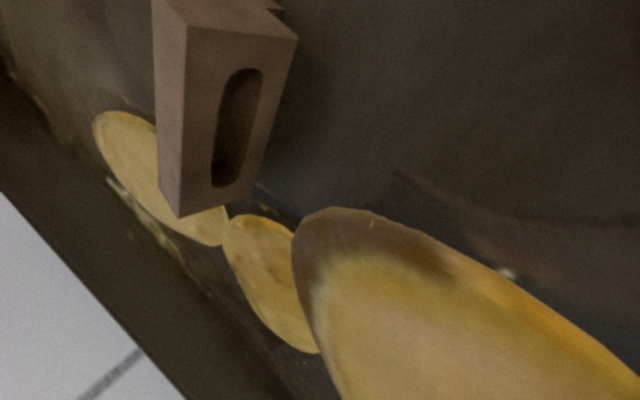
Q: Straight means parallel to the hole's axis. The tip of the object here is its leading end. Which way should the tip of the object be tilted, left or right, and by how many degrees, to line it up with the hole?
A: Left, 2 degrees

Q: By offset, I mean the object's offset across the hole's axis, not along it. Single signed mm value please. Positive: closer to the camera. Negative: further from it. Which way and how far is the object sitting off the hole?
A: -5.6

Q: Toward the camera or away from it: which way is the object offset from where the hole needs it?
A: Away
